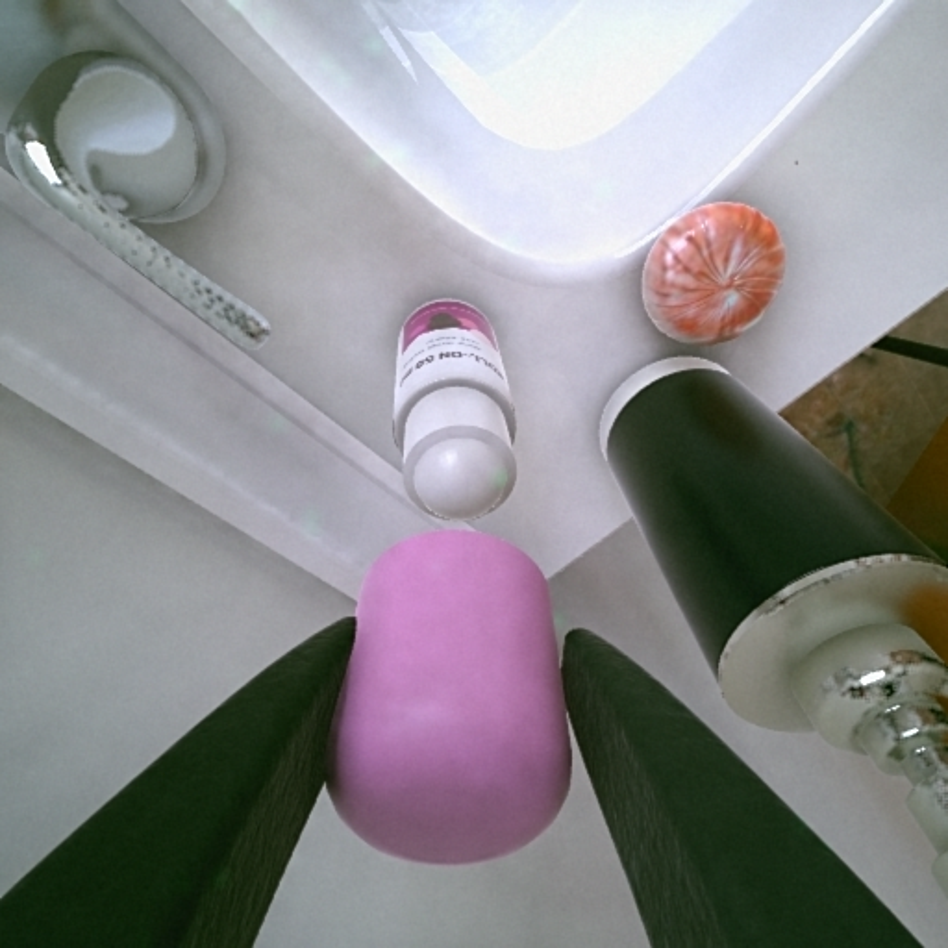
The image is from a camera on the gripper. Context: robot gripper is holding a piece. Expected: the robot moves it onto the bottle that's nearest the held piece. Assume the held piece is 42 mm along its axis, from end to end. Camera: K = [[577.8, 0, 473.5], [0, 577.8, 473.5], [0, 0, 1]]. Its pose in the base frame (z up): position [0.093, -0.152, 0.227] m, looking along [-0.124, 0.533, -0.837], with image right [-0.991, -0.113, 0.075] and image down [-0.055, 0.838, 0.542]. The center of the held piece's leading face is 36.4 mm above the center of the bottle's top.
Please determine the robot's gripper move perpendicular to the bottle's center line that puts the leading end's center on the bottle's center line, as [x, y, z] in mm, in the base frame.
[-3.7, 1.1, 0.0]
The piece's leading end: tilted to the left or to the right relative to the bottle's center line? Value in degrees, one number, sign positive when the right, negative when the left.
4
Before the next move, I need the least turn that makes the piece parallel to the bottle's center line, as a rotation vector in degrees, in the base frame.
[0, -5, 0]
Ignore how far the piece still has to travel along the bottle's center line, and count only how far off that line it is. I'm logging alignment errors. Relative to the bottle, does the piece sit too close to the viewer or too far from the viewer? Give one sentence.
It sits too close to the viewer.
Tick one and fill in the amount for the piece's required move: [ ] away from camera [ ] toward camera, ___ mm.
Away from camera, 1.7 mm
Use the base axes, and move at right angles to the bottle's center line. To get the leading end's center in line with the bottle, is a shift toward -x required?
Yes
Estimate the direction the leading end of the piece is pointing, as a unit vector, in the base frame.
[-0.08, 0.01, -1.00]
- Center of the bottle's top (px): (462, 500)
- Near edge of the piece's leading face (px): (448, 528)
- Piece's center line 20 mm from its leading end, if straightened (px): (461, 692)
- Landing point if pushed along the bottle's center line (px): (448, 496)
